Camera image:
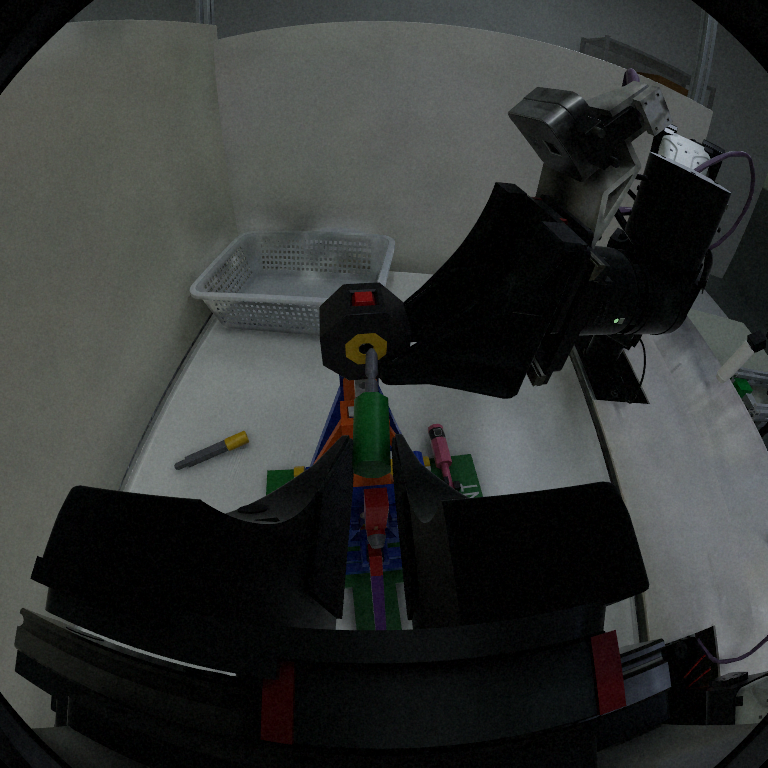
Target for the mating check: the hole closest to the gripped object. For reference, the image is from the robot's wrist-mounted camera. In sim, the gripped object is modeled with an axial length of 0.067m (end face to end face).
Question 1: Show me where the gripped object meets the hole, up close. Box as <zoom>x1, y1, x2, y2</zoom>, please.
<zoom>330, 310, 430, 410</zoom>
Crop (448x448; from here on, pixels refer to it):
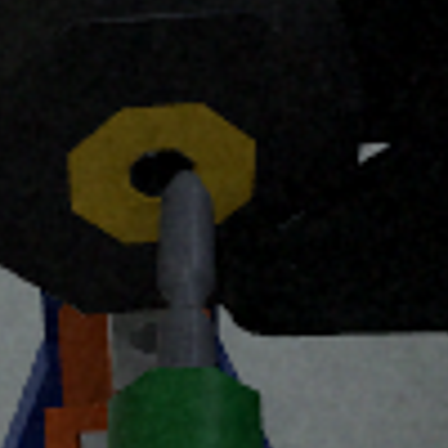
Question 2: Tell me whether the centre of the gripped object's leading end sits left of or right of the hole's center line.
right
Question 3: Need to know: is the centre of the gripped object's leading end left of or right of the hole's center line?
right
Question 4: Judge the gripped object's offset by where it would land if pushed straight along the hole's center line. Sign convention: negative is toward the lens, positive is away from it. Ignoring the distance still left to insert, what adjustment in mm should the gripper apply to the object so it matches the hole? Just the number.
6.8
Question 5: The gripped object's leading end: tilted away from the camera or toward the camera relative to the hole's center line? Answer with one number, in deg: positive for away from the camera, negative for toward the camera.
0
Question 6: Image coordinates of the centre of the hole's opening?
(162, 175)
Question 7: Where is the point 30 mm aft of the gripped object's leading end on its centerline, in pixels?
(186, 387)
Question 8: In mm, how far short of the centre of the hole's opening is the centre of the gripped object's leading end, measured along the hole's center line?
8.2 mm
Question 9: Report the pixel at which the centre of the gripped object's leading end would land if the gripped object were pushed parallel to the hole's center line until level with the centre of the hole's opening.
(177, 130)
